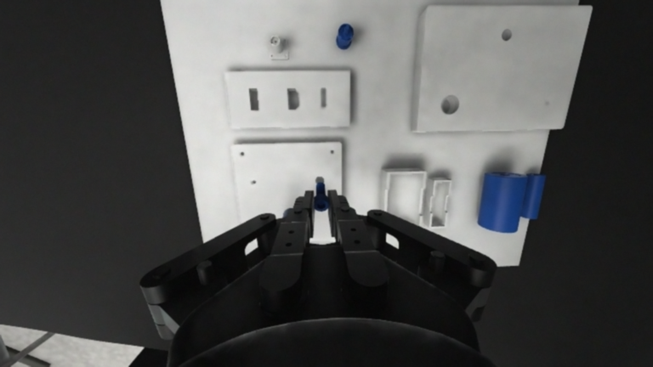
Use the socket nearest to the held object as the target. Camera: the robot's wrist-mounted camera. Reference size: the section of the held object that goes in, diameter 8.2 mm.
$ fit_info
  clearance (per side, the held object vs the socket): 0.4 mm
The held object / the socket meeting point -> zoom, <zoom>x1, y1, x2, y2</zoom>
<zoom>260, 140, 360, 240</zoom>
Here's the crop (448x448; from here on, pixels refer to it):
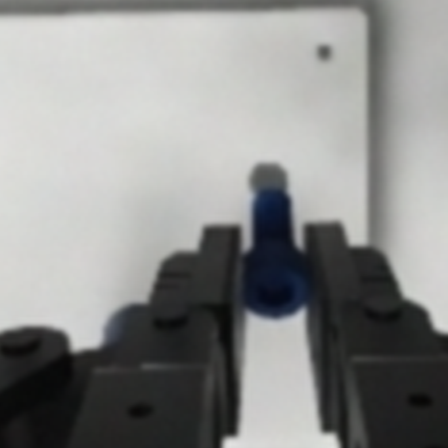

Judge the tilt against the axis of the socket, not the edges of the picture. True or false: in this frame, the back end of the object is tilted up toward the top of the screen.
False

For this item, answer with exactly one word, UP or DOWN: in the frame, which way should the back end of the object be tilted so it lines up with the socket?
UP

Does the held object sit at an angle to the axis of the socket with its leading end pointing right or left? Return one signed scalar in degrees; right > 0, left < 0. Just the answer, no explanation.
-1

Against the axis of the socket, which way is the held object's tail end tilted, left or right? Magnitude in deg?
Right, 1°

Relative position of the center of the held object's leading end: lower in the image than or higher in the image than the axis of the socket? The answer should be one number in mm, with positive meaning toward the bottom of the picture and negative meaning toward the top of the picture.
-0.1
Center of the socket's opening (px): [268, 181]
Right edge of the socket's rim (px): [288, 181]
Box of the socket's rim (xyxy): [249, 162, 288, 200]
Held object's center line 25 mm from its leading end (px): [274, 282]
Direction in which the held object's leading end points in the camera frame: [-0.05, -0.58, 0.81]

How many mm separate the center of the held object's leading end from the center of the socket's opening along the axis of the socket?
Hard to tell when looking along the axis: probably 12 to 33 mm. A look from the side would settle it.
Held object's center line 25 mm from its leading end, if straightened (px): [272, 234]
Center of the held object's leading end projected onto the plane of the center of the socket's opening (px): [271, 180]
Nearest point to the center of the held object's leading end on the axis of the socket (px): [269, 203]
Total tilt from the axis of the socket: 23°
